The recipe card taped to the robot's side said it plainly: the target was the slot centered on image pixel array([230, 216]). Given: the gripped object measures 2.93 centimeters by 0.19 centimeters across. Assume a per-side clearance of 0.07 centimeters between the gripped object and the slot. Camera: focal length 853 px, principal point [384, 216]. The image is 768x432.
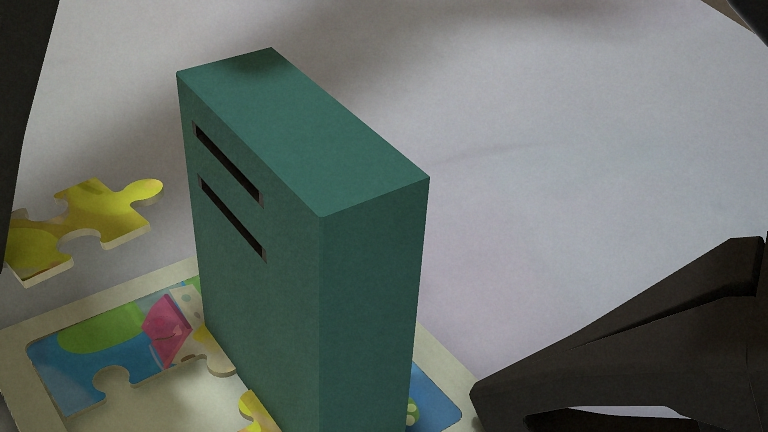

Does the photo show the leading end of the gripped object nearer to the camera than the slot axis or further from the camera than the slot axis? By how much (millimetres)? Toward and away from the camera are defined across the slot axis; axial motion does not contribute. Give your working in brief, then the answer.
Leading end at [161, 184], slot at [230, 216]
Gap along the axis ≈ 8.6 mm
Pushed straight in, it lands at [194, 174]
Its miss has a component of 19.7 px further from the camera
Scale that way ≈ 1.32 px/mm
Offset = 19.7 / 1.32 = 14.9 mm
Answer: 14.9 mm further
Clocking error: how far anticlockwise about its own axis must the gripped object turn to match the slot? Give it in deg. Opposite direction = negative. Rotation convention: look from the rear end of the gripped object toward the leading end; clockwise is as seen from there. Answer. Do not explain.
-8
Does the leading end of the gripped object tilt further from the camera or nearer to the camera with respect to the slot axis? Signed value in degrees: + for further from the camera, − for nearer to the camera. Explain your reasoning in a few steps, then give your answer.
If it were straight, the gripped object would be seen about 75° from end-on
It's seen about 72° from end-on
Its rear end leans 75 - 72 = 3° nearer to the camera, so its leading end points further from the camera
Answer: 3
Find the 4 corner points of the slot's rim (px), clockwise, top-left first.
[200, 177], [261, 246], [262, 258], [202, 188]
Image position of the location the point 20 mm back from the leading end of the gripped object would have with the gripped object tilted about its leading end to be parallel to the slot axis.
[79, 211]
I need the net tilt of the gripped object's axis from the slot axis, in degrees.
6
